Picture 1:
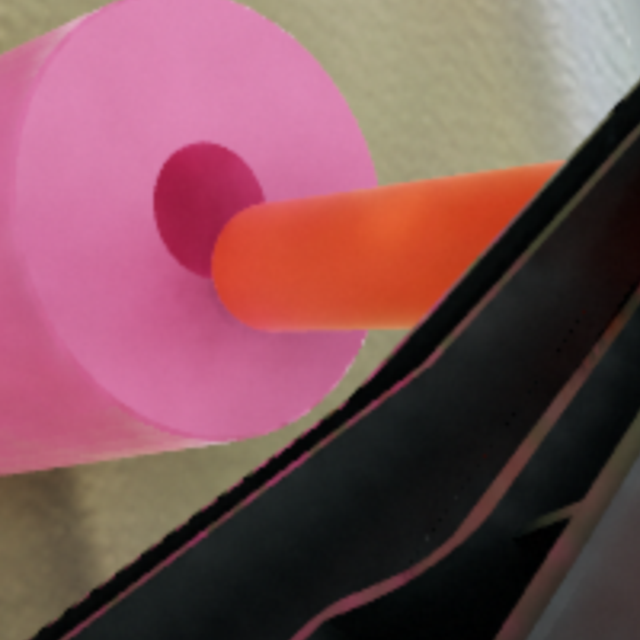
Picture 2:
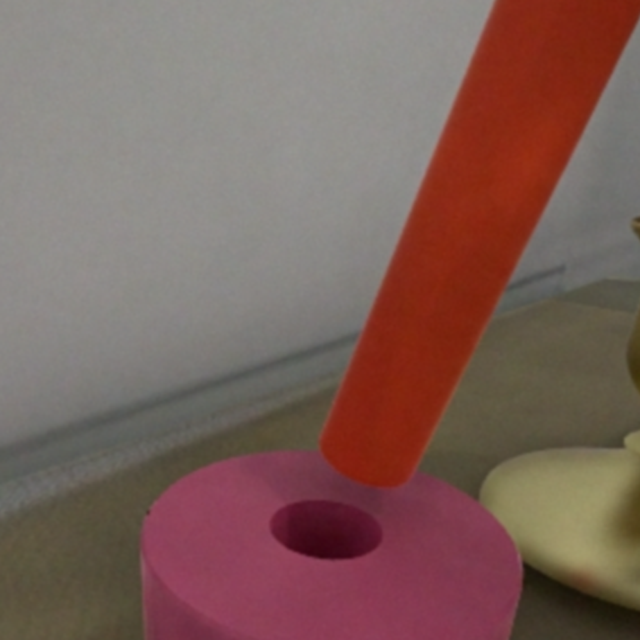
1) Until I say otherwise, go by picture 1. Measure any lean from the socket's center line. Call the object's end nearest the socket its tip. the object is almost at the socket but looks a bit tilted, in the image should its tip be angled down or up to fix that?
its tip should be angled down.
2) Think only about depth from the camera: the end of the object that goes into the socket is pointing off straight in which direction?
Away from the camera
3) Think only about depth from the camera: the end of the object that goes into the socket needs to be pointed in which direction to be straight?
Toward the camera
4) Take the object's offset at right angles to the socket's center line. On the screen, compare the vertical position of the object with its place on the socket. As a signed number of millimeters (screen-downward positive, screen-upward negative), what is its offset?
+7.0 mm
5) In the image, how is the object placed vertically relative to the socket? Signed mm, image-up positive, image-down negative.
-7.0 mm
